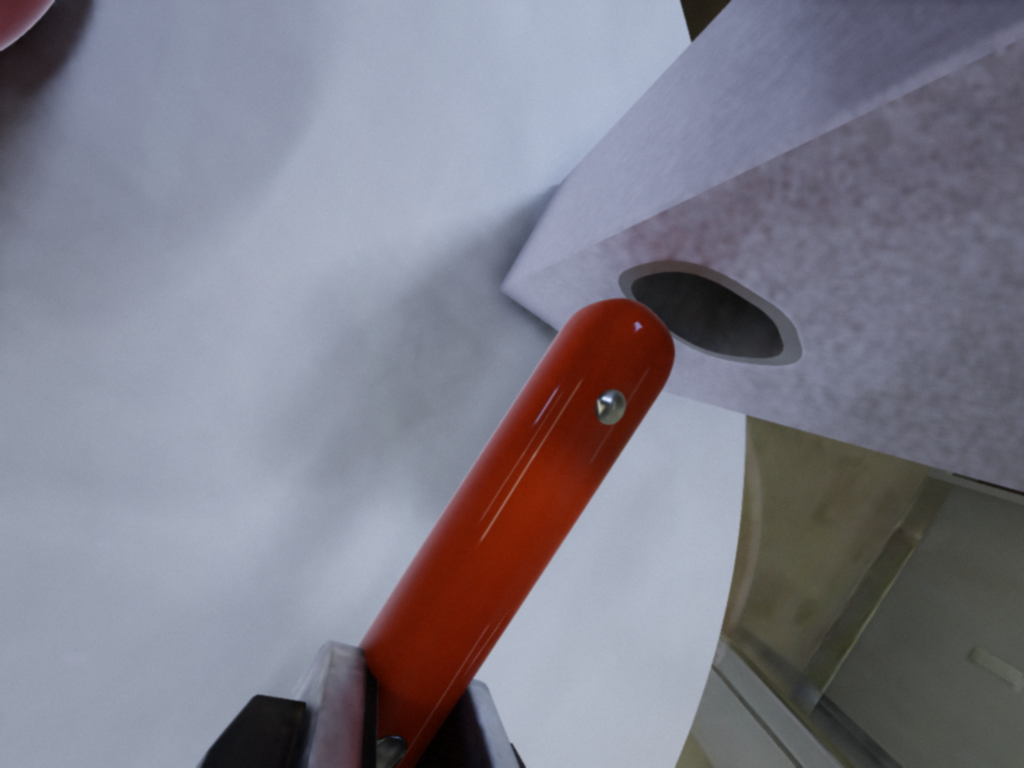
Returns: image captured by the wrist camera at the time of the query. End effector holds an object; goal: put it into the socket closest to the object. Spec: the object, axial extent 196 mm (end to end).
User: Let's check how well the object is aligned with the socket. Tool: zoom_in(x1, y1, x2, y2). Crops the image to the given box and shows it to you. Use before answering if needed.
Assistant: zoom_in(380, 50, 890, 560)
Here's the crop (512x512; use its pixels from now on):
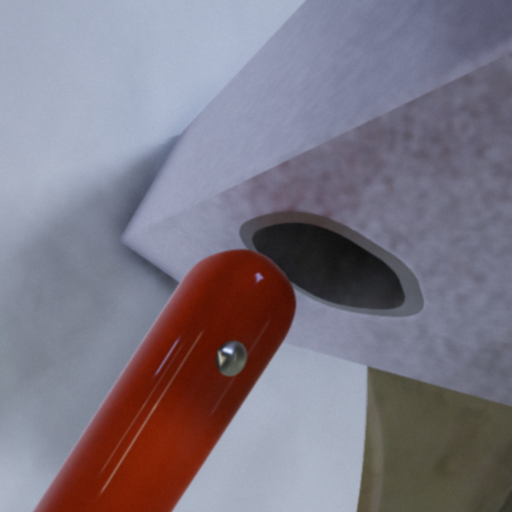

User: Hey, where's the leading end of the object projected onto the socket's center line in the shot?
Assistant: (310,288)

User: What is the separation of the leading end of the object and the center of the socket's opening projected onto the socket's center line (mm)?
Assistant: 3 mm

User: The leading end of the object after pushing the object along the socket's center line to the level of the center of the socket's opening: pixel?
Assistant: (273,245)

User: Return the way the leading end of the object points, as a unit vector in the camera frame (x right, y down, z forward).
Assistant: [0.57, -0.82, 0.08]

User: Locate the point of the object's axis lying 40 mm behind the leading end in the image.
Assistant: (118,480)

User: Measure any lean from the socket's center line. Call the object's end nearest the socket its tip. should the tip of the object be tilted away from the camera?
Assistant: no

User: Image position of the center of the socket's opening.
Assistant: (321,270)

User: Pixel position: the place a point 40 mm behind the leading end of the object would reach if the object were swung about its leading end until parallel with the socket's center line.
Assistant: (133,478)

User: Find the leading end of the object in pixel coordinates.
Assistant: (262,263)
